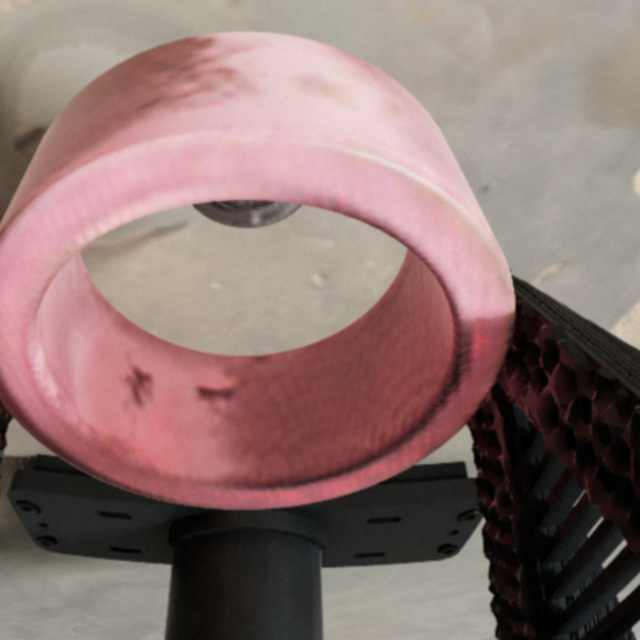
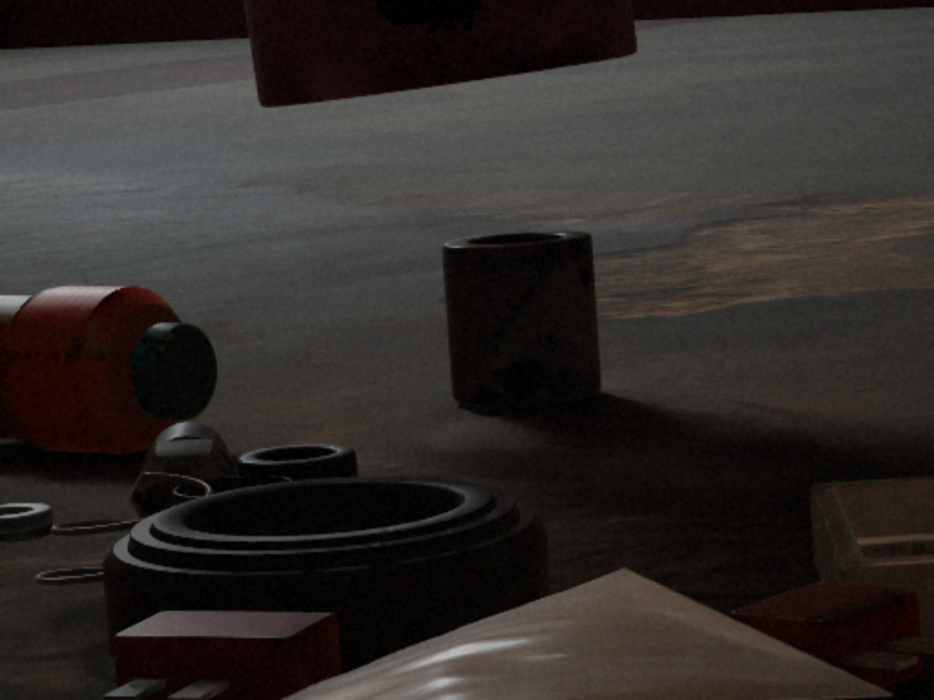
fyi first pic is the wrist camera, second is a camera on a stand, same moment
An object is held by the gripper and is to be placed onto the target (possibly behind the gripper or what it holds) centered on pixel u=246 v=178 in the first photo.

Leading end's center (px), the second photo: [448, 80]
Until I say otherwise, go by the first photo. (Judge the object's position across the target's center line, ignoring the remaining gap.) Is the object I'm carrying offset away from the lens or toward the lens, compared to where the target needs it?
It's offset toward the lens.
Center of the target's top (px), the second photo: [516, 238]
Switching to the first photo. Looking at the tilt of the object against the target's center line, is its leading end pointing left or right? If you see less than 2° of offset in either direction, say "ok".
ok
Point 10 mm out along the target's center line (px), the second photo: [512, 184]
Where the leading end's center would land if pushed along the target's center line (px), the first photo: [246, 135]
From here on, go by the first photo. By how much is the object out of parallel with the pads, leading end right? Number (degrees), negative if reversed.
0
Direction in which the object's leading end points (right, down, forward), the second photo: [0.14, 0.98, 0.10]
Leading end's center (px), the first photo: [243, 238]
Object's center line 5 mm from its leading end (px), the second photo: [445, 53]
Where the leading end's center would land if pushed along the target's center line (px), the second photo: [460, 241]
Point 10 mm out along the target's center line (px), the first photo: [245, 210]
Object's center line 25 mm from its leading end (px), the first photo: [244, 354]
